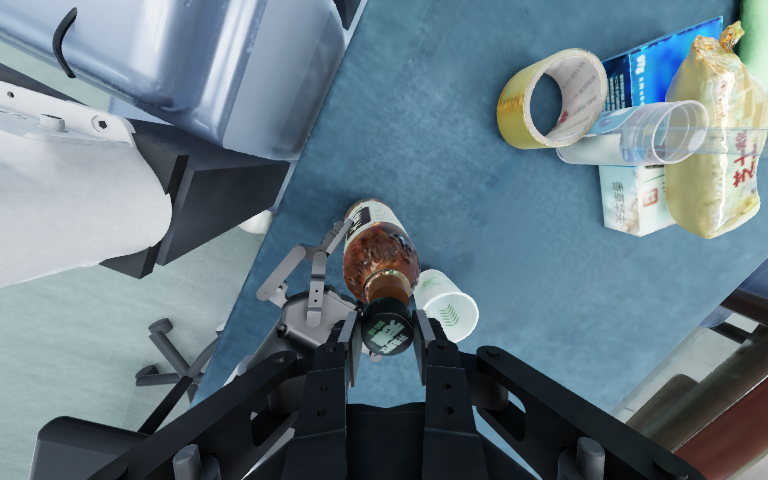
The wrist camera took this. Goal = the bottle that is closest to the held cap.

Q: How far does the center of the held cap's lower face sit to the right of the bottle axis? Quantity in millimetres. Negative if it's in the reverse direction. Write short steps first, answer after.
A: Leading end at (386, 318), bottle at (389, 303)
Gap along the axis ≈ 3.0 mm
Pushed straight on, it lands at (386, 315)
Its miss has a component of 4.8 px to the left
Scale that way ≈ 1.59 px/mm
Offset = 4.8 / 1.59 = 3.0 mm
=> -3.0
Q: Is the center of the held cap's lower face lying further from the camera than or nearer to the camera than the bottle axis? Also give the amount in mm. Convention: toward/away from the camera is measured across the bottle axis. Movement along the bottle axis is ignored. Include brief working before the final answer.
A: Leading end at (386, 318), bottle at (389, 303)
Gap along the axis ≈ 3.0 mm
Pushed straight on, it lands at (386, 315)
Its miss has a component of 11.4 px further from the camera
Scale that way ≈ 1.36 px/mm
Offset = 11.4 / 1.36 = 8.4 mm
=> further, 8.4 mm
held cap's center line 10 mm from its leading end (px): (386, 328)
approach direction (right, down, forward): [-0.08, -0.31, 0.95]
